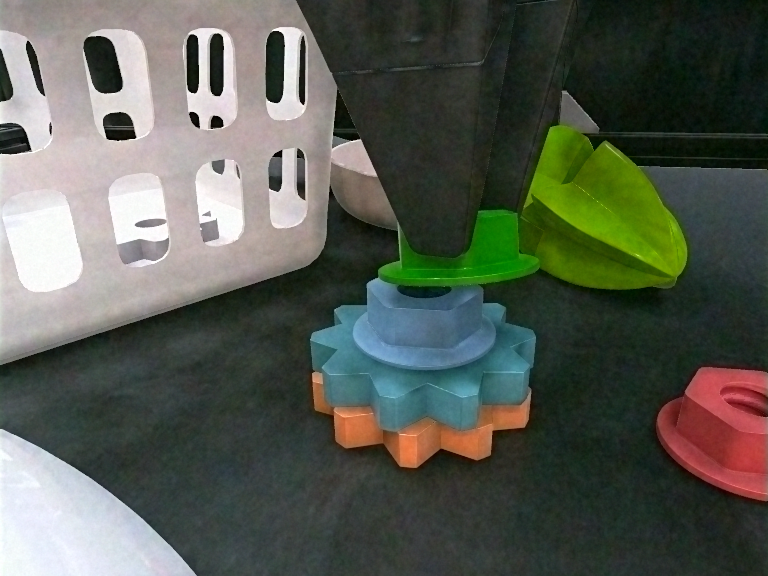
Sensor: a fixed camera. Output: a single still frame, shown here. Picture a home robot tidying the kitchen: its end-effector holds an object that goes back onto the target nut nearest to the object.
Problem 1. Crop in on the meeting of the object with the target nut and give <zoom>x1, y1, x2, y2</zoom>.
<zoom>310, 140, 670, 500</zoom>
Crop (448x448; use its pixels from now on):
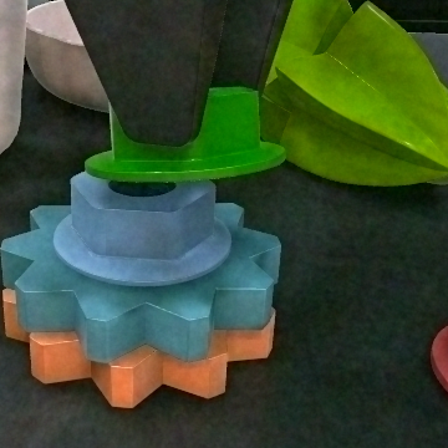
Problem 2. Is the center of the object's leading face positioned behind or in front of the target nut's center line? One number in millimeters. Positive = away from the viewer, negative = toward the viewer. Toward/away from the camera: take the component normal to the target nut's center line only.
-6.2
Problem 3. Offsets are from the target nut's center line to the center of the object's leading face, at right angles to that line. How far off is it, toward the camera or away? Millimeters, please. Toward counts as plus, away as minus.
+6.2 mm
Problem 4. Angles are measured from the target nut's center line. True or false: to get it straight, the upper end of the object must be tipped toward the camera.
True
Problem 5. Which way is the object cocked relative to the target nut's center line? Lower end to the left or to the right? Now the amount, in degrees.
5° right
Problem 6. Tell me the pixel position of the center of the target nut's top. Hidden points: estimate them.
(142, 181)
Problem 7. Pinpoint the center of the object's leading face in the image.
(183, 164)
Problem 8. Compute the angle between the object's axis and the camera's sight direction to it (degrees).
80
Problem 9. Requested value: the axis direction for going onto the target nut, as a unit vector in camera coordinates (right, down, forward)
[0.02, 0.91, 0.40]
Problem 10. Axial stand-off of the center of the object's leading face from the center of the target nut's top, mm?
6.1 mm
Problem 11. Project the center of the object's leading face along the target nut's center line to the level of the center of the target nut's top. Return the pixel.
(182, 196)
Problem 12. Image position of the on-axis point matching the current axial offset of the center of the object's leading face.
(142, 151)
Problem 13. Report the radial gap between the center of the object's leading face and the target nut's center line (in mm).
9.6
